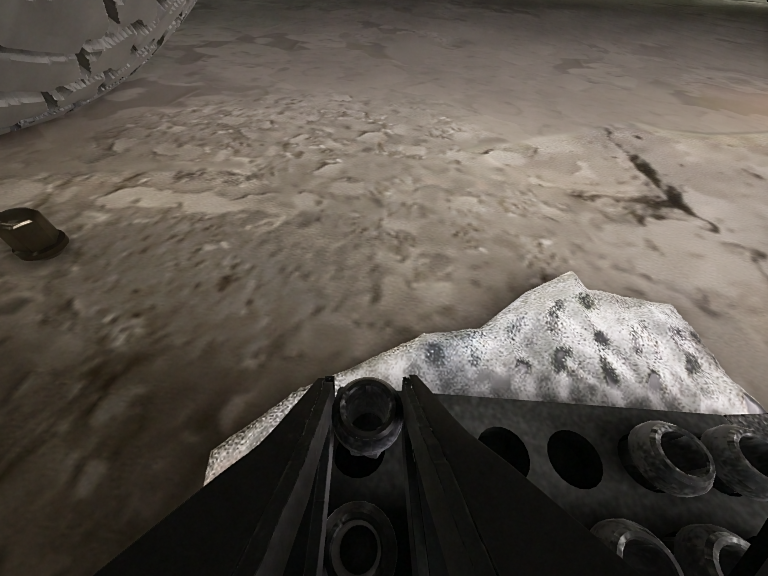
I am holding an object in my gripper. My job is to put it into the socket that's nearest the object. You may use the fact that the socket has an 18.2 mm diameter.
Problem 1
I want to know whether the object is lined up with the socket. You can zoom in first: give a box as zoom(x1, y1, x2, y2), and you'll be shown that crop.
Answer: zoom(290, 380, 440, 530)
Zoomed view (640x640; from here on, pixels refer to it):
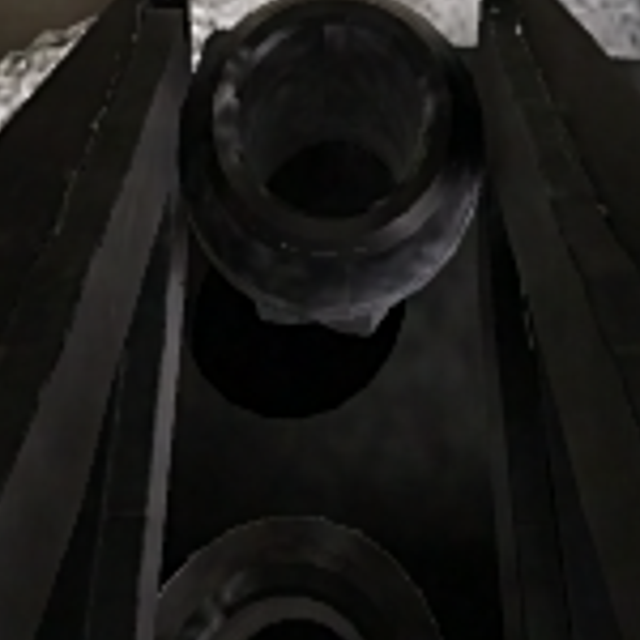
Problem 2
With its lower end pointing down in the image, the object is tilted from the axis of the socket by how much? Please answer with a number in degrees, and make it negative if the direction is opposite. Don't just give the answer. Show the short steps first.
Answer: Lower end at (330, 228)
20 mm back along its center line: (331, 151)
If it were straight, that would be at (331, 150)
The difference has a component of 1.5 px down in the image
At about 14.41 px/mm, that's 1.5 / 14.41 = 0.1 mm
Its upper end leans asin(0.1 / 20) = 0° that way
Answer: 0
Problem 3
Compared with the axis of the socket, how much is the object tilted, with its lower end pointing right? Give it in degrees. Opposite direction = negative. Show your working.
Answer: Lower end at (330, 228)
20 mm back along its center line: (331, 151)
If it were straight, that would be at (331, 150)
The difference has a component of 0.2 px right
At about 13.95 px/mm, that's 0.2 / 13.95 = 0.0 mm
Its upper end leans asin(0.0 / 20) = 0° that way
Answer: 0
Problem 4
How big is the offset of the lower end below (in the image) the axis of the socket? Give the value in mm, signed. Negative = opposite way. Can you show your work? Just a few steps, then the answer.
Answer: Lower end at (330, 228), socket at (293, 287)
Gap along the axis ≈ 1.0 mm
Pushed straight in, it lands at (330, 232)
Its miss has a component of 56.3 px up in the image
Scale that way ≈ 13.12 px/mm
Offset = 56.3 / 13.12 = 4.3 mm
Answer: -4.3
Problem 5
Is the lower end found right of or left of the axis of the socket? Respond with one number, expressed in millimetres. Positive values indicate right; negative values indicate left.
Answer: 2.8
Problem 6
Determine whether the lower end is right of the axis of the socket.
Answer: yes
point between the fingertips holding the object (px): (333, 51)
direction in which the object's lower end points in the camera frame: [-0.05, 0.64, 0.76]
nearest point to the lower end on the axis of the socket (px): (293, 284)
